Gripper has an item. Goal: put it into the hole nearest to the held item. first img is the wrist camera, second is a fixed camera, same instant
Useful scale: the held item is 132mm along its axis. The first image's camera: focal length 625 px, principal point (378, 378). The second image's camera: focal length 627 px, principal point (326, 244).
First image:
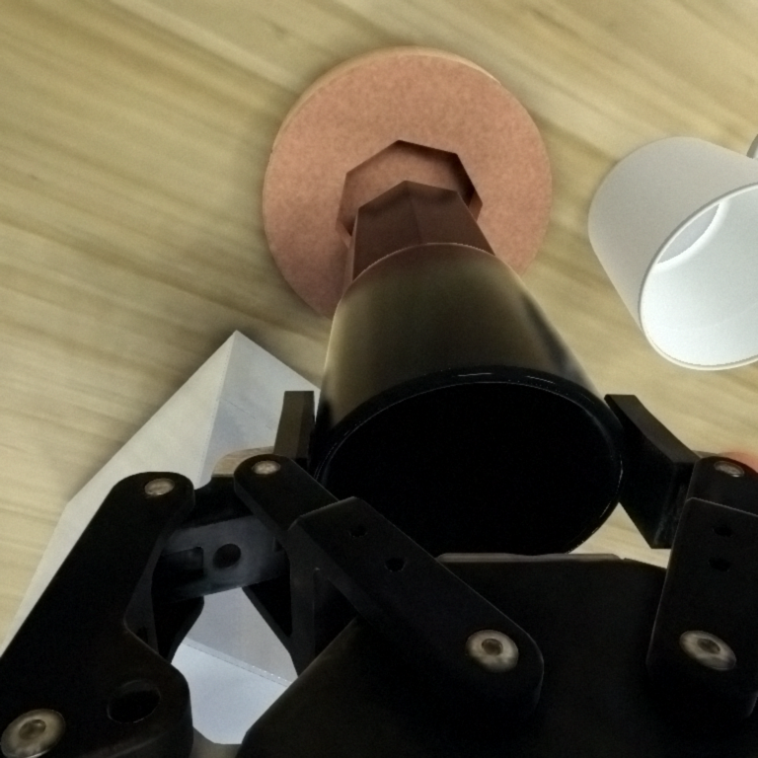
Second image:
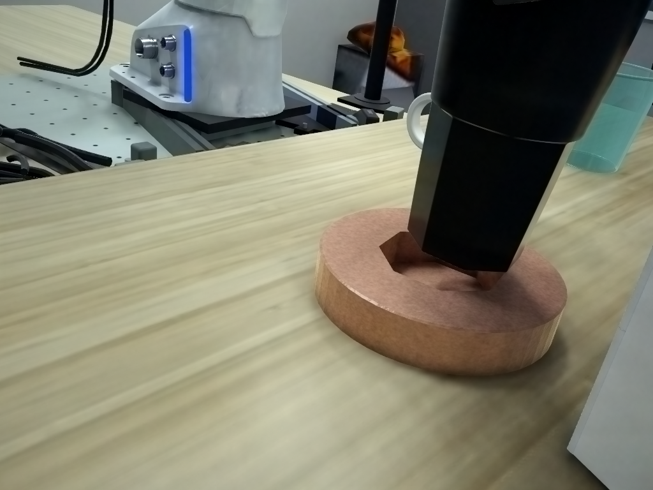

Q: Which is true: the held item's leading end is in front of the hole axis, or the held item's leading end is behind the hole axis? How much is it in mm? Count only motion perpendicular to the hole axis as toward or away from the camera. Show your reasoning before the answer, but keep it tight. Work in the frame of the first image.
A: The first image: leading end at (413, 244), hole at (408, 216)
The second image: leading end at (462, 243), hole at (441, 259)
Let g be the gap along the axis, d the offset away from the first image's camera, and s the offset to the right in the first image
s ≈ -0.9 mm
In the first image it looks 11.1 mm out along the axis: 0.38 g + 0.93 d = 11.1
In the second image it looks 9.5 mm out along the axis: 0.9 g + 0.09 d + 0.43 s = 9.5
Solving: g = 10.2 mm, d = 7.8 mm
Final answer: behind, 7.8 mm
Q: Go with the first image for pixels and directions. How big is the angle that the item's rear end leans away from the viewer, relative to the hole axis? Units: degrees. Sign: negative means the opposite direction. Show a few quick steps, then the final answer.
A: Leading end at (413, 244)
50 mm back along its center line: (427, 311)
If it were straight, that would be at (428, 305)
The difference has a component of 6.4 px away from the viewer
At about 2.56 px/mm, that's 6.4 / 2.56 = 2.5 mm
Its rear end leans asin(2.5 / 50) = 3° that way, so its leading end points toward the viewer
Final answer: +3
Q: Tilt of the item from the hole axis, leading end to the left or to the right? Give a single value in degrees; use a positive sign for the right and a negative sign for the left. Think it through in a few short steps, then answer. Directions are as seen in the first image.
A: Leading end at (413, 244)
50 mm back along its center line: (427, 311)
If it were straight, that would be at (428, 305)
The difference has a component of 2.5 px to the left
At about 2.97 px/mm, that's 2.5 / 2.97 = 0.8 mm
Its rear end leans asin(0.8 / 50) = 1° that way, so its leading end points to the right
Final answer: +1
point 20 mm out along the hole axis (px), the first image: (413, 235)
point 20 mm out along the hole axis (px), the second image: (451, 221)
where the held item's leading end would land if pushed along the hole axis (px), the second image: (457, 262)
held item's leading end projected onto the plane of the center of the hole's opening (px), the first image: (410, 234)
